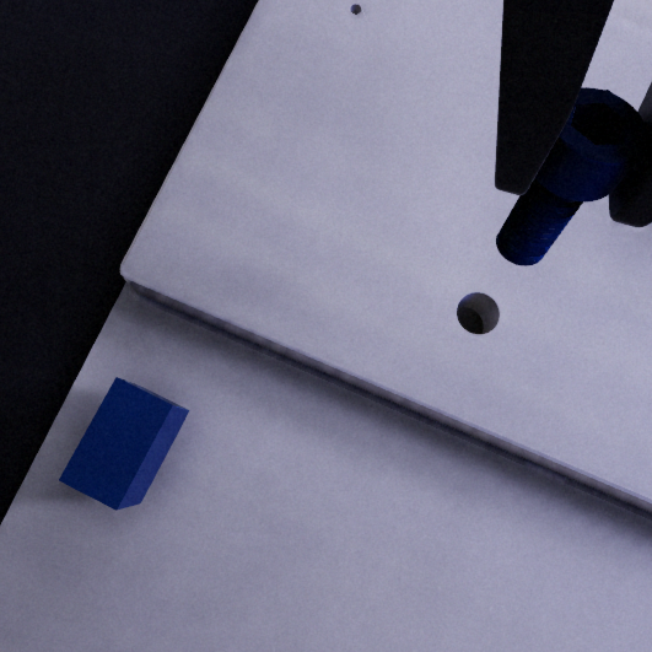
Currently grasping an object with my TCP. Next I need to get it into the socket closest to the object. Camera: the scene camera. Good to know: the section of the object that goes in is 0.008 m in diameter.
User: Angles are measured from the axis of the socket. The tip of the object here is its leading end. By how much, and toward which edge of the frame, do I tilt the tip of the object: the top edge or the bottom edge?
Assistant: 15° toward the top edge
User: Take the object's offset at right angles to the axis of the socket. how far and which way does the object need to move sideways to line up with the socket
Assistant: 1 mm right
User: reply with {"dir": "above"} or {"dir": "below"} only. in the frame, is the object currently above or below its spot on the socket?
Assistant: {"dir": "above"}
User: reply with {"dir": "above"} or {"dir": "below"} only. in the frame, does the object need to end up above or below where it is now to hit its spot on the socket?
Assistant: {"dir": "below"}
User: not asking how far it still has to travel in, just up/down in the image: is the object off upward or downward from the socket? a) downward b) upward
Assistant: b
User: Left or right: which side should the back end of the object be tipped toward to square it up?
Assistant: Left
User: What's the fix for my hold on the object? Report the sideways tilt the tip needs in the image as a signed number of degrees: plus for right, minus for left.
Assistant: 5°
